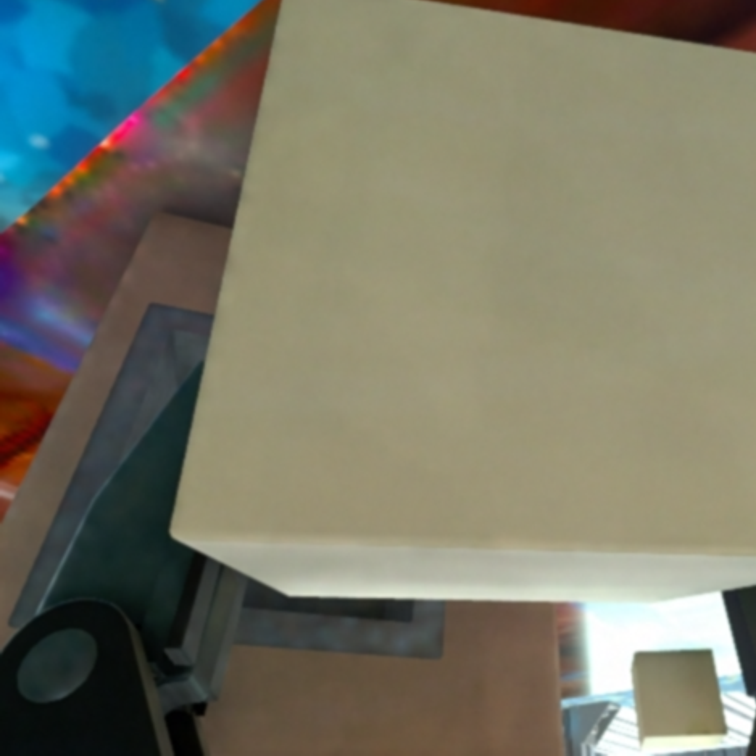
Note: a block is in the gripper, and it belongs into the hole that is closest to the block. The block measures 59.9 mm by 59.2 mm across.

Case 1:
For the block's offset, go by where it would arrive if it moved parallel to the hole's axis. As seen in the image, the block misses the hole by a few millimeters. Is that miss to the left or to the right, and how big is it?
To the right, 33.4 mm
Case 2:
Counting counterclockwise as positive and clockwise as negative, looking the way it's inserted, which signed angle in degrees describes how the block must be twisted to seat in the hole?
-2°
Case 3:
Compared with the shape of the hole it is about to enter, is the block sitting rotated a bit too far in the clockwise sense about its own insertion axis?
No
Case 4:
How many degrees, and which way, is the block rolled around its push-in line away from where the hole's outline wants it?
2° counterclockwise.
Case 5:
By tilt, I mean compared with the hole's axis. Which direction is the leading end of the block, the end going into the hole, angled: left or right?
right
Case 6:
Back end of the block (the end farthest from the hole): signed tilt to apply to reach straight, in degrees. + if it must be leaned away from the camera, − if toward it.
16°
